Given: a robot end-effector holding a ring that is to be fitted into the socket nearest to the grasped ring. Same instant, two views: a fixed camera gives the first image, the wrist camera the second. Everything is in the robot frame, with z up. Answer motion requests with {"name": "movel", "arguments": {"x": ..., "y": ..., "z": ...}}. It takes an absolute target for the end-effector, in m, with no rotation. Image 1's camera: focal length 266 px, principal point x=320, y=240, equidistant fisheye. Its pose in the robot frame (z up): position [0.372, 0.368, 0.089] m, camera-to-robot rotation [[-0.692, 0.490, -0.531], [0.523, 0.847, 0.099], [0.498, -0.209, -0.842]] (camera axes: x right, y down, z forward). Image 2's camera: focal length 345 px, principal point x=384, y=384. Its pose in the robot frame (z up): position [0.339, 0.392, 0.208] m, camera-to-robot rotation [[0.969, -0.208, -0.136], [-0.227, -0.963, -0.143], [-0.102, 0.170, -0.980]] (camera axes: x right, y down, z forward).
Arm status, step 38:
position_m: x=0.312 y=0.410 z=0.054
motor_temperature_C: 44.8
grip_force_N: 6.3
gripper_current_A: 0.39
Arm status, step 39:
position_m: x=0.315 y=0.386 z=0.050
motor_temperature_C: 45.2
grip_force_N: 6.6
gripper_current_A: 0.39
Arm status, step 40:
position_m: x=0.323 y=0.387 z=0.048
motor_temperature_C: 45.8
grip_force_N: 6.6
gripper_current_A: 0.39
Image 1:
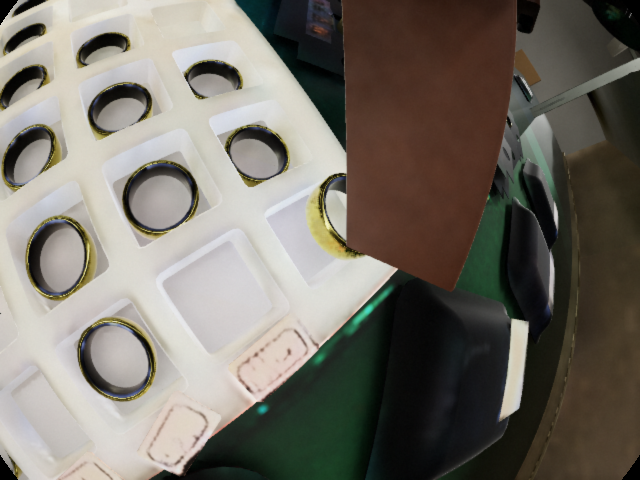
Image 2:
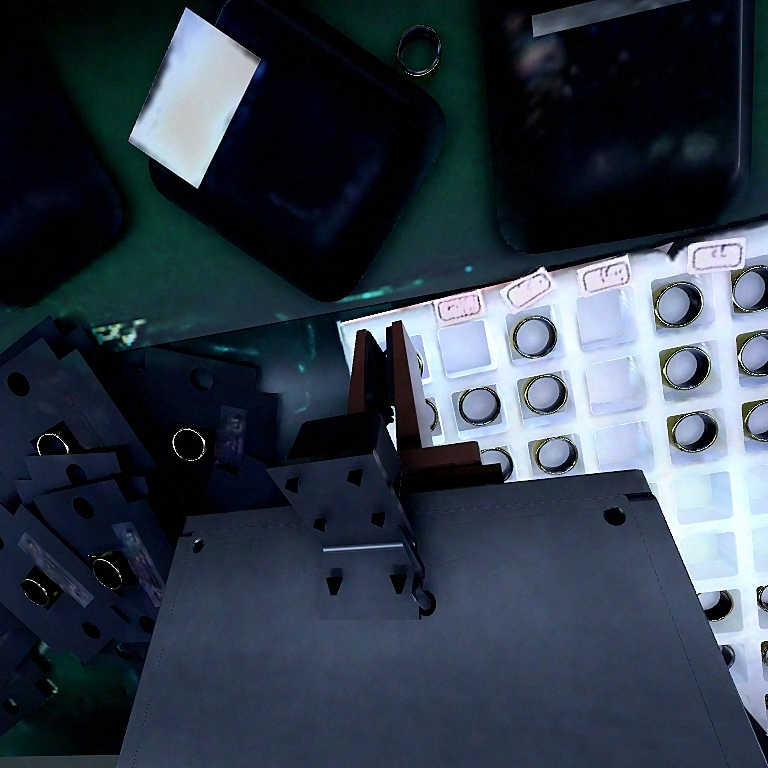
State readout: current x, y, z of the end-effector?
x=0.323 y=0.387 z=0.048
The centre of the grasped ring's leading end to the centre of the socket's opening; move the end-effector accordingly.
{"name": "movel", "arguments": {"x": 0.323, "y": 0.387, "z": 0.036}}
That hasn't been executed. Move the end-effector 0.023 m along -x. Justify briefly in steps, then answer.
Now at x=0.323 y=0.387 z=0.048
Move by x=-0.023 y=0.000 z=0.000
x: 0.323 - 0.023 = 0.300
y: 0.387 + 0.000 = 0.387
z: 0.048 + 0.000 = 0.048
Final answer: {"name": "movel", "arguments": {"x": 0.300, "y": 0.387, "z": 0.048}}
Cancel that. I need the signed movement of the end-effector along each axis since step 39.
x=0.008 y=0.001 z=-0.002
